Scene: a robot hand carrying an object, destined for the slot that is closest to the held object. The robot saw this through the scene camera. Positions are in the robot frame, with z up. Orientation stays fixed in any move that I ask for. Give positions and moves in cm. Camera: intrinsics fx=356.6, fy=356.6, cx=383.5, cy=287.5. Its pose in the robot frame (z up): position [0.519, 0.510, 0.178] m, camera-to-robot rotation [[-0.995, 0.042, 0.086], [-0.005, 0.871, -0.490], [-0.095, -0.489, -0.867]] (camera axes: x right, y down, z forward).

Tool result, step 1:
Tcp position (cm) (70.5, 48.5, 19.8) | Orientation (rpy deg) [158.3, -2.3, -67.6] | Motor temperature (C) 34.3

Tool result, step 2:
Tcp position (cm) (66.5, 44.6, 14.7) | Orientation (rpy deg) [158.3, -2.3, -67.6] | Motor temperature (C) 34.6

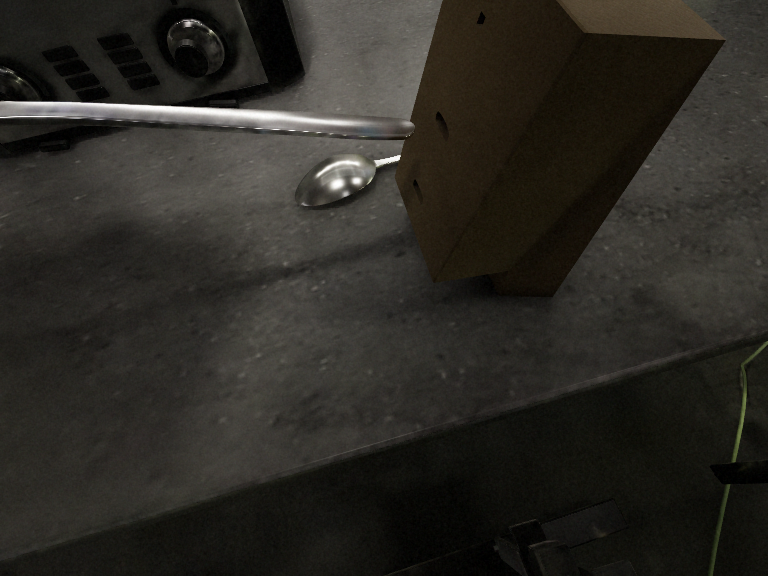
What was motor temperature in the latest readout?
34.6 C
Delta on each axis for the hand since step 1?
(-4.0, -3.9, -5.1)
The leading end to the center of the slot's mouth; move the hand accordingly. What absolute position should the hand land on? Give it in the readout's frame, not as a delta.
(65.5, 45.0, 15.0)
